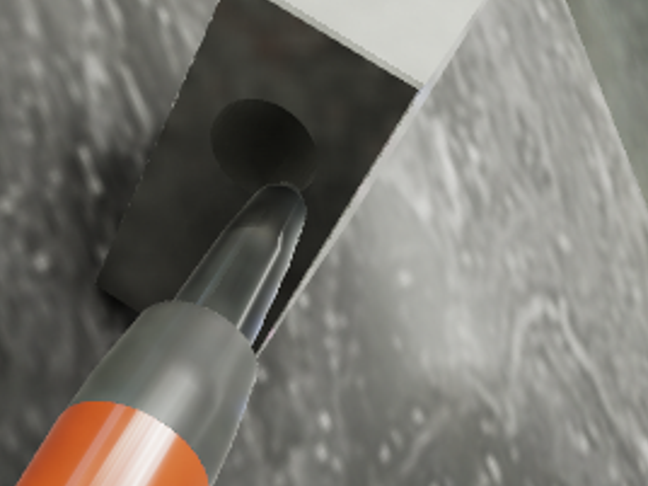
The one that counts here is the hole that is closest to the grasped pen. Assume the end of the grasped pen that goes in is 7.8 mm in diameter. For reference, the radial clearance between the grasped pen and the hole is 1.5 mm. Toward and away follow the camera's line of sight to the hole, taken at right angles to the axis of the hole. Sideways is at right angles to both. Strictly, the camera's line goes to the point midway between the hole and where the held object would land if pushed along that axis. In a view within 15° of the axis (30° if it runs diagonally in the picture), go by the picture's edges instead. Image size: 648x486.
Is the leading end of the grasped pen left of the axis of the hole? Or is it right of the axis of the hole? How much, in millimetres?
right, 4.3 mm
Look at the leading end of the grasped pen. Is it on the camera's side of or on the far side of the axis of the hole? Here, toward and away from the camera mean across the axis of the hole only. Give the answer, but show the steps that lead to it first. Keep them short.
Leading end at (289, 190), hole at (263, 149)
Gap along the axis ≈ 0.1 mm
Pushed straight in, it lands at (289, 190)
Its miss has a component of 16.5 px away from the camera
Scale that way ≈ 8.13 px/mm
Offset = 16.5 / 8.13 = 2.0 mm
=> far side
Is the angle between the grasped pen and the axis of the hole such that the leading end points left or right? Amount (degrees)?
left, 4°
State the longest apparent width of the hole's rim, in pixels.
116 px
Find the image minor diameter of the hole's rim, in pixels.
89 px
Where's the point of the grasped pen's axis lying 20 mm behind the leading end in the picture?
(209, 327)
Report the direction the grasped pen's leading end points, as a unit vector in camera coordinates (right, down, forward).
[0.44, -0.66, 0.61]
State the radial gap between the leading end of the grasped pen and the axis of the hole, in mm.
4.8 mm
